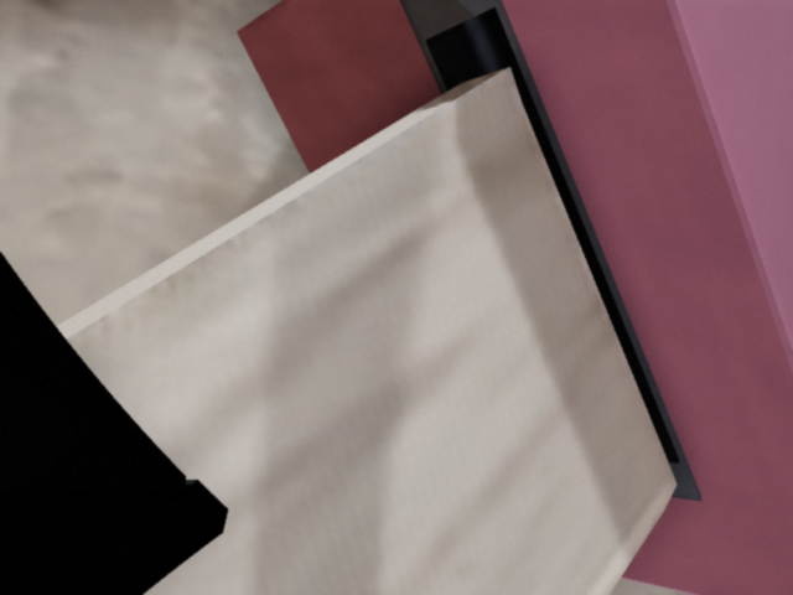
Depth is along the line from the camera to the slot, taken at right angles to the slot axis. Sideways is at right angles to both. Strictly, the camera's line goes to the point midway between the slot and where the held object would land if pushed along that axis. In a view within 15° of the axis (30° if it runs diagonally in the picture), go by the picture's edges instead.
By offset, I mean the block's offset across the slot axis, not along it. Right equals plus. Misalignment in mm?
4 mm

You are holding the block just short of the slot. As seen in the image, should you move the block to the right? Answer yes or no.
No

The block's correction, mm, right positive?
-4 mm

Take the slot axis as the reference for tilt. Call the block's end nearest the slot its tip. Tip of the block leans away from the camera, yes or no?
No

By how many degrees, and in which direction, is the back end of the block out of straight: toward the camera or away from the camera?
2.8°, away from the camera

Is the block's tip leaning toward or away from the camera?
It's leaning toward the camera.
